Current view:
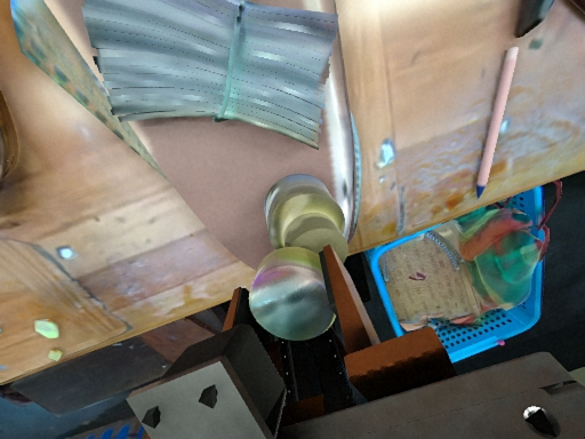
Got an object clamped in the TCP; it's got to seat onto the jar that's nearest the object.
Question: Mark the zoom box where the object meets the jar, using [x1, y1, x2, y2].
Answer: [200, 190, 370, 360]
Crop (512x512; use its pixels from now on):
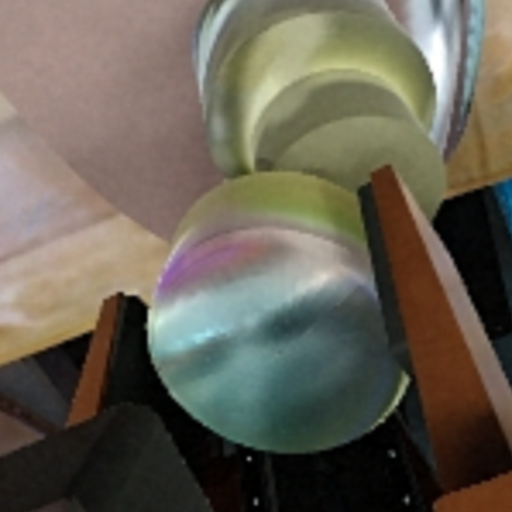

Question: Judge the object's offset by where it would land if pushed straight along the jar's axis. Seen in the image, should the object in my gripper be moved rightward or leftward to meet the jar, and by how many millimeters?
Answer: Rightward, 18.3 mm

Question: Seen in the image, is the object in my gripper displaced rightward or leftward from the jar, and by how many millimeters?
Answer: Leftward, 18.3 mm

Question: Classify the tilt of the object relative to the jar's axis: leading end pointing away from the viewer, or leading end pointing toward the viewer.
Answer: Away

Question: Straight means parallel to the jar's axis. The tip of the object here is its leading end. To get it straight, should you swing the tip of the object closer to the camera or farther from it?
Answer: closer

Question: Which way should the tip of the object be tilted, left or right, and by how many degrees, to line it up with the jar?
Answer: Left, 10 degrees

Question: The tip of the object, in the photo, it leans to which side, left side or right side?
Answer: right

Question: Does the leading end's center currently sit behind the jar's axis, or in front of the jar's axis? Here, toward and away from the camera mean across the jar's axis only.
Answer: Behind

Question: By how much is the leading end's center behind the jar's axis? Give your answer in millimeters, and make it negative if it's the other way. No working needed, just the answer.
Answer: 8.7
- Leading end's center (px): [286, 279]
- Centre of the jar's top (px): [355, 195]
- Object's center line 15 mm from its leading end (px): [281, 326]
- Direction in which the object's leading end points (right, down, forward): [0.08, -0.33, 0.94]
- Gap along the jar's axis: 8.1 mm
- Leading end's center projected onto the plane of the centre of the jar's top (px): [280, 253]
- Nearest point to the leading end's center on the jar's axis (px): [365, 219]
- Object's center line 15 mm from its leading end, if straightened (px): [299, 335]
